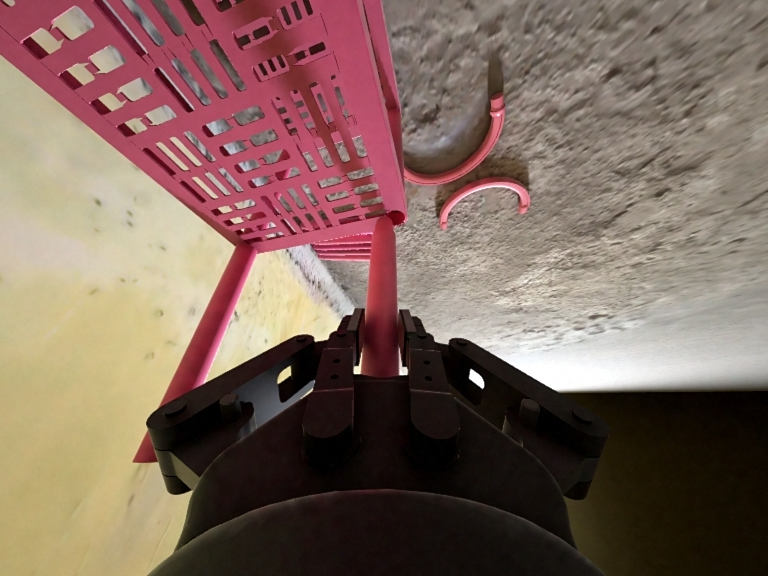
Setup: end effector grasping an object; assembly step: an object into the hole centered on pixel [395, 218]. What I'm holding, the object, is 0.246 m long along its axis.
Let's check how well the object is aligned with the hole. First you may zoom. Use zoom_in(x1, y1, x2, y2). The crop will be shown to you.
zoom_in(330, 170, 430, 270)
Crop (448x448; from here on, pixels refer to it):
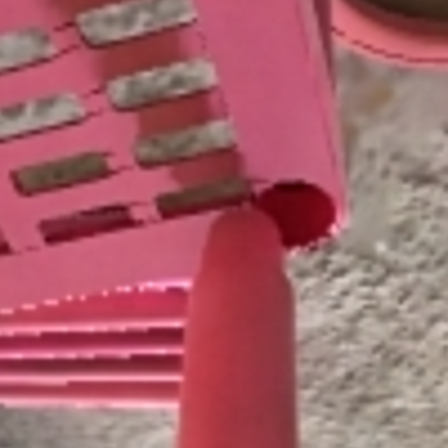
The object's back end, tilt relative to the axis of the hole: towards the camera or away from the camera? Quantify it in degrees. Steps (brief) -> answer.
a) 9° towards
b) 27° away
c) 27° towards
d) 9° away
If it were straight, the object would be seen about 42° from end-on
It's seen about 33° from end-on
Its back end leans 42 - 33 = 9° towards the camera, so its leading end points away from the camera
=> a
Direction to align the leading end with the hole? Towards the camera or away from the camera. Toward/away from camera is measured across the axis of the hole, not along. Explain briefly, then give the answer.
Leading end at (243, 239), hole at (293, 215)
Gap along the axis ≈ 5.0 mm
Pushed straight in, it lands at (243, 225)
Its miss has a component of 9.6 px away from the camera
Scale that way ≈ 3.17 px/mm
Offset = 9.6 / 3.17 = 3.0 mm
=> Towards
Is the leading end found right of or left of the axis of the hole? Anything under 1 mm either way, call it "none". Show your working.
Leading end at (243, 239), hole at (293, 215)
Gap along the axis ≈ 5.0 mm
Pushed straight in, it lands at (243, 225)
Its miss has a component of 49.5 px left
Scale that way ≈ 4.03 px/mm
Offset = 49.5 / 4.03 = 12.3 mm
=> Left
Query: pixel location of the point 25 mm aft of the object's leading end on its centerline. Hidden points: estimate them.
(241, 301)
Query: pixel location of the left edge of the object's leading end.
(207, 239)
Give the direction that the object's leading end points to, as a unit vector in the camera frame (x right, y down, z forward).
[0.02, -0.76, 0.65]
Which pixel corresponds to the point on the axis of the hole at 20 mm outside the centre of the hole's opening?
(294, 273)
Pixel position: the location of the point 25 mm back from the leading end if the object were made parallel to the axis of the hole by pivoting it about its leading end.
(242, 314)
